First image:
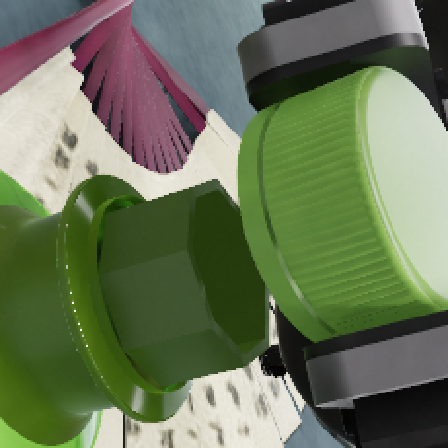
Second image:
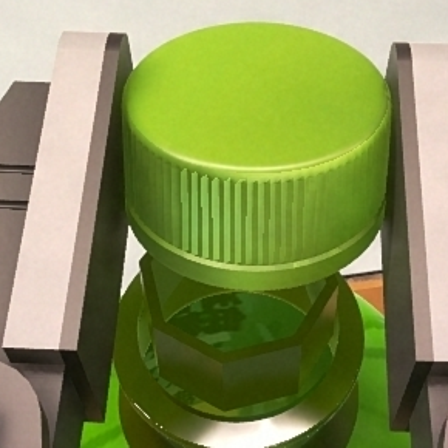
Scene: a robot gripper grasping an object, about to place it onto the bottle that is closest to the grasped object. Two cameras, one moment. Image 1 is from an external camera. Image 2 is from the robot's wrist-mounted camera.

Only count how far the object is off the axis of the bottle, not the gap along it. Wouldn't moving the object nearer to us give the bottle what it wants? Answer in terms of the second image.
Yes
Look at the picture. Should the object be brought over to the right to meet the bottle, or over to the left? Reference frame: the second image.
left
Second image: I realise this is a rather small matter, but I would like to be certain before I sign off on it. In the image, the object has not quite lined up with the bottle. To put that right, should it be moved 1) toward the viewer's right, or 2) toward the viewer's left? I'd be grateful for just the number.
2
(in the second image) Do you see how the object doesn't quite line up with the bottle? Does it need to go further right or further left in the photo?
It needs to go further left.
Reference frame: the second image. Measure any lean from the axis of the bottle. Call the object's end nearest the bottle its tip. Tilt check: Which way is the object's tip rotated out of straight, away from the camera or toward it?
The tip is rotated 12° toward the camera.
